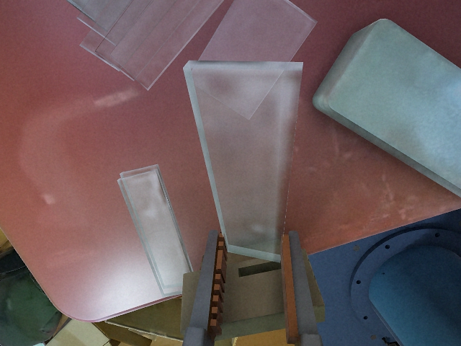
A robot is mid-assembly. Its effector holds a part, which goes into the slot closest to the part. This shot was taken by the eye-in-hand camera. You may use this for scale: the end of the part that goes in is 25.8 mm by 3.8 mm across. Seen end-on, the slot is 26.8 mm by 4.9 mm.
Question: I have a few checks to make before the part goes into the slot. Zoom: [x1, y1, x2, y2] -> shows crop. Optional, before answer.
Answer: [120, 106, 360, 346]
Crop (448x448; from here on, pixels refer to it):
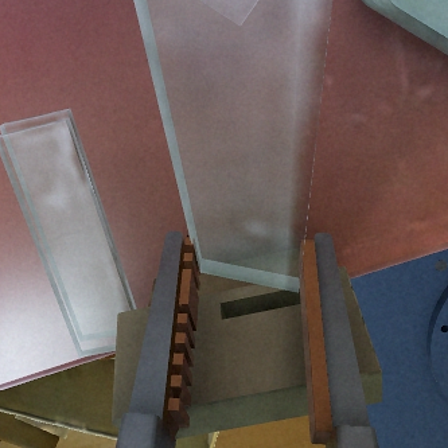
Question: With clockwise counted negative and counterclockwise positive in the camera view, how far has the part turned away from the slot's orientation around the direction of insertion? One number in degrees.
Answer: -21°
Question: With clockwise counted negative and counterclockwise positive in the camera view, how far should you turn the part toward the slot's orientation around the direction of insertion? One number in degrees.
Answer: +21°
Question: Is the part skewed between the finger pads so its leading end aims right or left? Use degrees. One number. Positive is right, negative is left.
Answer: 0
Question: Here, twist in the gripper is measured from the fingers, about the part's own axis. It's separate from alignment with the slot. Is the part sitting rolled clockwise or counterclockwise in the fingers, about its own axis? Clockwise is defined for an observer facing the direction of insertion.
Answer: Clockwise
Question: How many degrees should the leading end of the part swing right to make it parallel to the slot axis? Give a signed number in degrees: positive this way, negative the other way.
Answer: 7
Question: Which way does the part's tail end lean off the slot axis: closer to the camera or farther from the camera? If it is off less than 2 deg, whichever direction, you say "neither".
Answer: Closer
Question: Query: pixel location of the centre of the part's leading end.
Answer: (248, 275)
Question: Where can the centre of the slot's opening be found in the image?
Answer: (268, 301)
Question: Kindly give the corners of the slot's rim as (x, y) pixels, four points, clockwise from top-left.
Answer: (219, 303), (314, 283), (319, 300), (221, 319)
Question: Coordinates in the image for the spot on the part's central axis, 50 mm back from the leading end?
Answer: (238, 148)
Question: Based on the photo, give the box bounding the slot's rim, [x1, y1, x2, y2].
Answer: [219, 283, 319, 319]
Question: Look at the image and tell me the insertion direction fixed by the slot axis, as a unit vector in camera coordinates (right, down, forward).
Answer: [0.24, 0.72, 0.65]
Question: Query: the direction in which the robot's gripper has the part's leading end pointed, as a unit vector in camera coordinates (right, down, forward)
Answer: [0.10, 0.68, 0.73]
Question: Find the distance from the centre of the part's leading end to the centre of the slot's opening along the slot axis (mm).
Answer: 15.2 mm
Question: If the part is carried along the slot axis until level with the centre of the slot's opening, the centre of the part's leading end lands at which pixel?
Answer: (258, 303)
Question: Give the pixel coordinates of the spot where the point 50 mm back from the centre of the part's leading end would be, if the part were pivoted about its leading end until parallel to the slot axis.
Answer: (199, 135)
